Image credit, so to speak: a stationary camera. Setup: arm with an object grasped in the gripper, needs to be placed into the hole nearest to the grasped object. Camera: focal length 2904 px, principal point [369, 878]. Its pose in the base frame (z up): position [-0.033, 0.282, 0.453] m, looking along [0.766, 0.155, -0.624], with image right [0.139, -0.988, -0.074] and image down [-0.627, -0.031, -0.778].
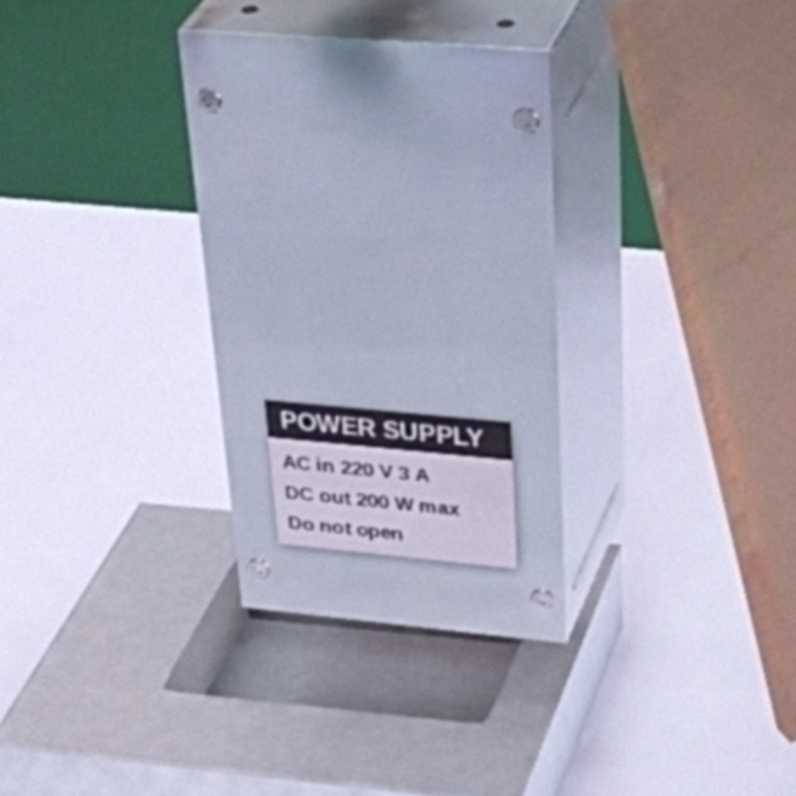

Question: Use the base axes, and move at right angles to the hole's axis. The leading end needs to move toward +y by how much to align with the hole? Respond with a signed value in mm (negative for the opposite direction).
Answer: 23.7

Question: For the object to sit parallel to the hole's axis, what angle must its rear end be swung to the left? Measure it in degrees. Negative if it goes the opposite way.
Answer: 0

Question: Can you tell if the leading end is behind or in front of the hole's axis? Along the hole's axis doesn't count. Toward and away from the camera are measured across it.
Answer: In front

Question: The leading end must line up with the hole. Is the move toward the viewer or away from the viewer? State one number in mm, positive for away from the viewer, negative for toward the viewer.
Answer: 10.7

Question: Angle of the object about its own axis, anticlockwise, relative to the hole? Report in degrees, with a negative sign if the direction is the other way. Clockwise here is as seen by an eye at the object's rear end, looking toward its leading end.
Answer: -1

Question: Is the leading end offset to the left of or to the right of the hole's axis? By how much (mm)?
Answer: 22.2 mm right

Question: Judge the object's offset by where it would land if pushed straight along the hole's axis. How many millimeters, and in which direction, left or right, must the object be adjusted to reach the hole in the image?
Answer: 22.2 mm, left

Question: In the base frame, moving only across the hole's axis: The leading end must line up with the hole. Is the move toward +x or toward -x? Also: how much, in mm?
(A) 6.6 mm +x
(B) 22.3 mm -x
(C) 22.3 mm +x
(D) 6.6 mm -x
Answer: A

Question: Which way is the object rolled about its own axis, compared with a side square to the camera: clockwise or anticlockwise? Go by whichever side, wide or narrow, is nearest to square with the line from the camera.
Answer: Clockwise

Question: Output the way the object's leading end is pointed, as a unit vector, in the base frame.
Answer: [0.00, 0.01, -1.00]

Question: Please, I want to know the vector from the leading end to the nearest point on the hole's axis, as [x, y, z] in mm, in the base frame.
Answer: [6.6, 23.7, 0.0]

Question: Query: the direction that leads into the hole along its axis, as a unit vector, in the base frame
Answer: [0.00, 0.00, -1.00]
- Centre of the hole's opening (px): [356, 634]
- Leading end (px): [436, 556]
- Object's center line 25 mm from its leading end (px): [431, 470]
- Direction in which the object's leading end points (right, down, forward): [0.07, 0.78, 0.62]
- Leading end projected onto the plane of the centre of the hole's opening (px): [443, 650]
